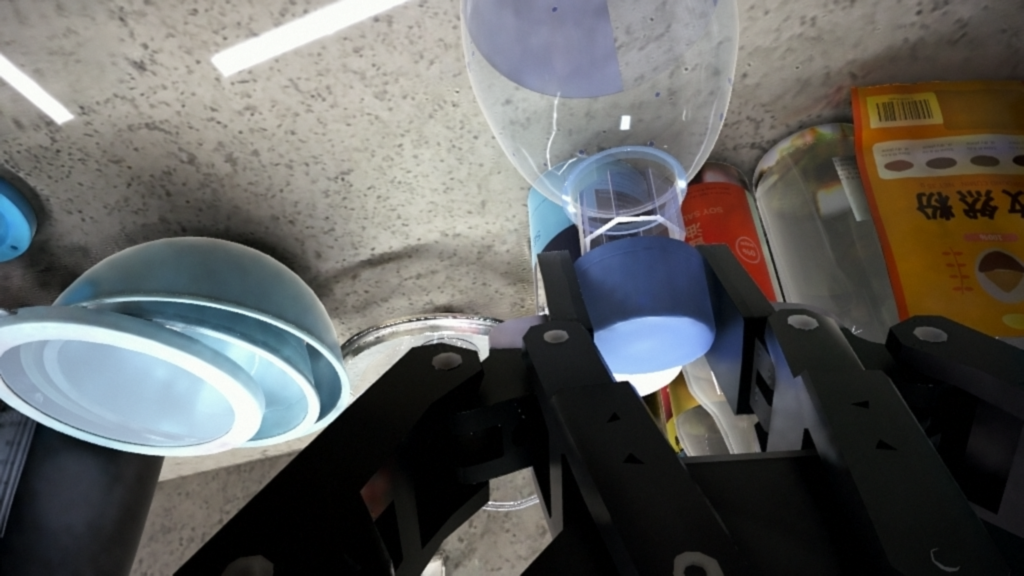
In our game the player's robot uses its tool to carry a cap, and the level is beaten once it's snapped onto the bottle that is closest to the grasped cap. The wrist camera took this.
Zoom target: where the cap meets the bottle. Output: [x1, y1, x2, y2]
[460, 150, 700, 390]
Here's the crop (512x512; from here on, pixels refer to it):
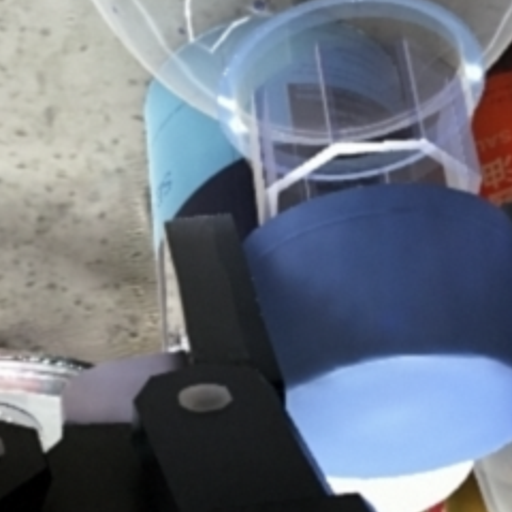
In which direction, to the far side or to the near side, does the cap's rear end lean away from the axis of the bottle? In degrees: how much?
far side, 5 degrees
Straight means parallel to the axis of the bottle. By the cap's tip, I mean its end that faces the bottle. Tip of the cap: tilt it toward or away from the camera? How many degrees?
Away, 5°
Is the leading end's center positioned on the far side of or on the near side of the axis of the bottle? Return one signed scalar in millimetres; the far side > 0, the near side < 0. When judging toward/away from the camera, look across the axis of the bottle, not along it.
-2.1
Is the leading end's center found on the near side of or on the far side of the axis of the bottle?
near side
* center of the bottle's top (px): (369, 211)
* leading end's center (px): (372, 263)
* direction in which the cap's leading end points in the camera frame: [-0.05, -0.86, 0.51]
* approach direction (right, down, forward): [-0.04, -0.82, 0.58]
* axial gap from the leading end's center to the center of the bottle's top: 8.3 mm
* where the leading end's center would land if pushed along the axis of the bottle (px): (361, 201)
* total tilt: 5 degrees
